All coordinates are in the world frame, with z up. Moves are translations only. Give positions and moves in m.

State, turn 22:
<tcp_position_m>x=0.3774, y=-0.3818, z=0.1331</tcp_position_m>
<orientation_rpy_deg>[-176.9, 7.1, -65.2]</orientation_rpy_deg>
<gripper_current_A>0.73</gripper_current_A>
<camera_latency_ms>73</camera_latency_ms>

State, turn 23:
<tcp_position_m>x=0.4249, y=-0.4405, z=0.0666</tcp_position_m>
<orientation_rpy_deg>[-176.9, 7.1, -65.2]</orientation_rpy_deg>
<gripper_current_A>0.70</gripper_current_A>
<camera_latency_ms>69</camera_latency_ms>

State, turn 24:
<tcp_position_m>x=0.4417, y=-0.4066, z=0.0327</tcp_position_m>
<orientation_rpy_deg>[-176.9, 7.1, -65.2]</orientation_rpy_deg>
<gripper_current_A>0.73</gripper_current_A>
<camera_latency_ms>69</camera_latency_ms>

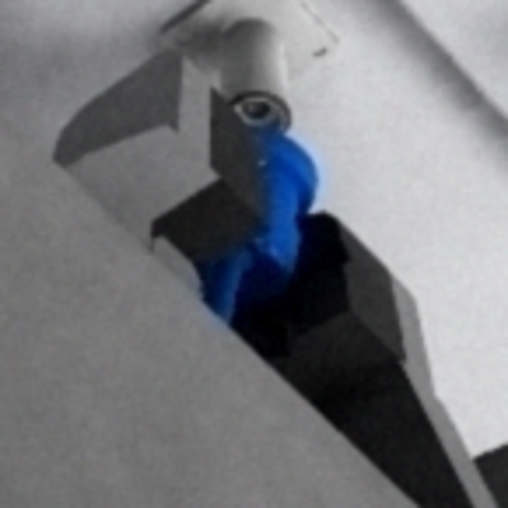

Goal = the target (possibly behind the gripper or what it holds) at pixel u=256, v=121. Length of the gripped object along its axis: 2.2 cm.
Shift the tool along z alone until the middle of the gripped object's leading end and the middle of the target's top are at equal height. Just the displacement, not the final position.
x=0.0000, y=0.0000, z=-0.0063
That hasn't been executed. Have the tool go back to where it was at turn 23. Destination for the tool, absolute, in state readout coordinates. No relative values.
x=0.4249, y=-0.4405, z=0.0666
